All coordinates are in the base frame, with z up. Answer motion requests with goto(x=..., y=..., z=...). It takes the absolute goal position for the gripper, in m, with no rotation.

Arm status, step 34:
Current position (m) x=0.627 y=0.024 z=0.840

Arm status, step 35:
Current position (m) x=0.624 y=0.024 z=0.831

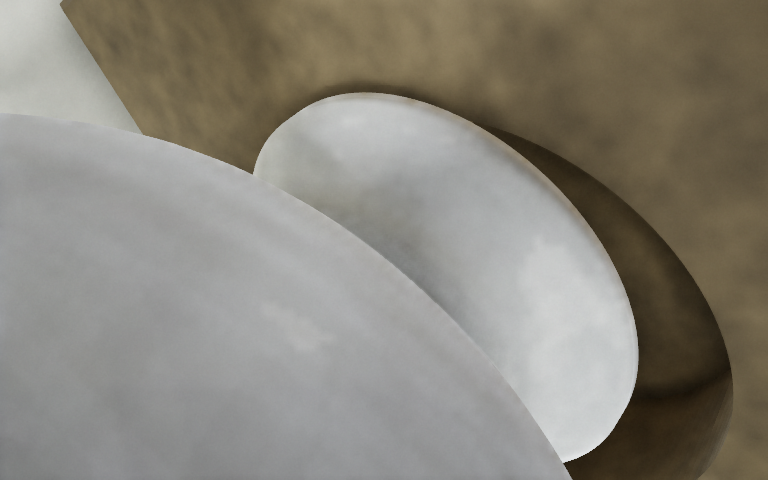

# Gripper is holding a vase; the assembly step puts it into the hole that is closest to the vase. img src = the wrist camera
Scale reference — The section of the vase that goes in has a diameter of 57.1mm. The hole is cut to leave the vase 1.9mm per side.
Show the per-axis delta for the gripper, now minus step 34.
x=-0.003 y=0.000 z=-0.009

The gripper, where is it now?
x=0.624 y=0.024 z=0.831
